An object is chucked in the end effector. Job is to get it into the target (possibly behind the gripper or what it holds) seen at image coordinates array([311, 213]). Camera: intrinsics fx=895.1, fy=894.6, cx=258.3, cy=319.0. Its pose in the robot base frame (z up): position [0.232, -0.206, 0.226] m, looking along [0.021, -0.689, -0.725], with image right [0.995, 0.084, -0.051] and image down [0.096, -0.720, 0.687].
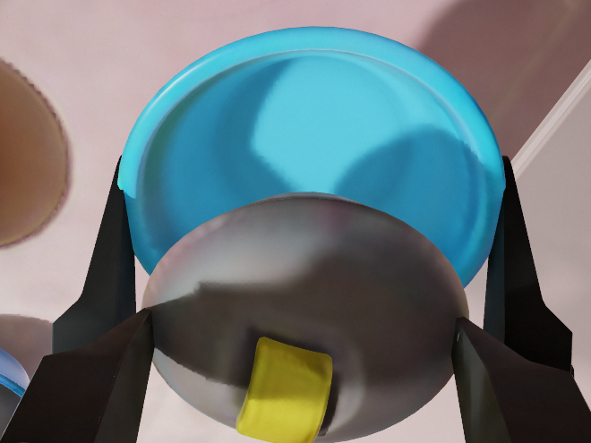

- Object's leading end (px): (306, 271)
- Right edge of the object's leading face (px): (410, 273)
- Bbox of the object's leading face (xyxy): [206, 187, 408, 343]
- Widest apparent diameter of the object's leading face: 203 px
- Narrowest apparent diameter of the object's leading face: 156 px
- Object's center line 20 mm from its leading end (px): (305, 339)
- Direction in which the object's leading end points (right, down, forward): [0.06, -0.69, 0.72]
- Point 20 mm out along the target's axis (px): (310, 279)
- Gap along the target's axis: 2.3 mm
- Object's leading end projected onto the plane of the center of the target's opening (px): (307, 264)
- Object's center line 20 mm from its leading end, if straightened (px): (305, 339)
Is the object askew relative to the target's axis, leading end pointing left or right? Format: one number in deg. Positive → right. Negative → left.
0
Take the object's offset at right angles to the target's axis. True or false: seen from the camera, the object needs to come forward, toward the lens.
True
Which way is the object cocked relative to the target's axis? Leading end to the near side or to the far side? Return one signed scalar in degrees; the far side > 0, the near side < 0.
0
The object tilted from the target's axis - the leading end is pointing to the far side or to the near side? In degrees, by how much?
0°
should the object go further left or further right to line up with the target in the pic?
further right
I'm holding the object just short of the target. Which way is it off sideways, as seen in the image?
Left.
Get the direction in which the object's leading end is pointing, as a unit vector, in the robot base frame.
[0.01, 0.00, -1.00]
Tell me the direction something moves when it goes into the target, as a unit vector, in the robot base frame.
[0.00, 0.00, -1.00]
